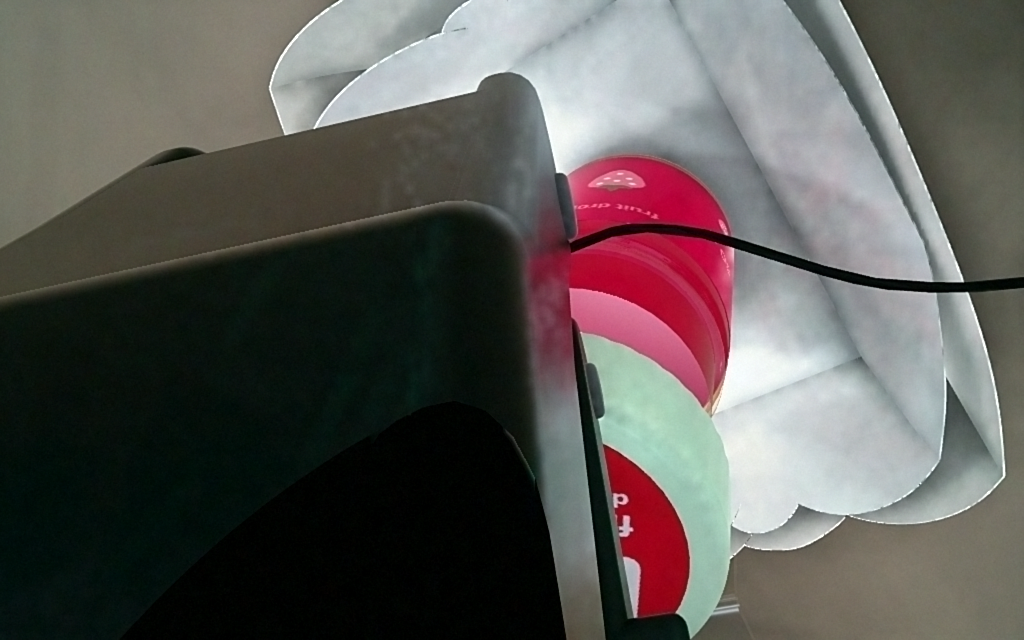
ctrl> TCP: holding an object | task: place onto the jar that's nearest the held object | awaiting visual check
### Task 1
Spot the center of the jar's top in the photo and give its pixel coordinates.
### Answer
(576, 408)
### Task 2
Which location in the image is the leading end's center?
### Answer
(556, 477)
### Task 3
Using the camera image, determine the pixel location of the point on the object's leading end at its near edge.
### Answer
(606, 336)
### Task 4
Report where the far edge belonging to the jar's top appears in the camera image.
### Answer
(542, 507)
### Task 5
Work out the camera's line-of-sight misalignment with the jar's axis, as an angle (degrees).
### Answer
32.7°
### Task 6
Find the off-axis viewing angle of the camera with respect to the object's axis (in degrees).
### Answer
37.6°
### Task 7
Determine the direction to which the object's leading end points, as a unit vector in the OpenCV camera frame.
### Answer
[0.22, -0.43, 0.87]
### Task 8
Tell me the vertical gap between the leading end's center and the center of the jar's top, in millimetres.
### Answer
17.4 mm
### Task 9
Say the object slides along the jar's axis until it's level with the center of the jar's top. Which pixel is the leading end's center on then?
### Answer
(576, 421)
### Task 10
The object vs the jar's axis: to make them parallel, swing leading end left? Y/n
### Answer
no
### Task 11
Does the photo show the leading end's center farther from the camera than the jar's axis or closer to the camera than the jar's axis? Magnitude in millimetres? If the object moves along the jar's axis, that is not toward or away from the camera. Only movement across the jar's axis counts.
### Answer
farther, 2.6 mm
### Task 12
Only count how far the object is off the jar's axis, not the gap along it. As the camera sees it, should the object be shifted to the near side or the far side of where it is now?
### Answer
the near side
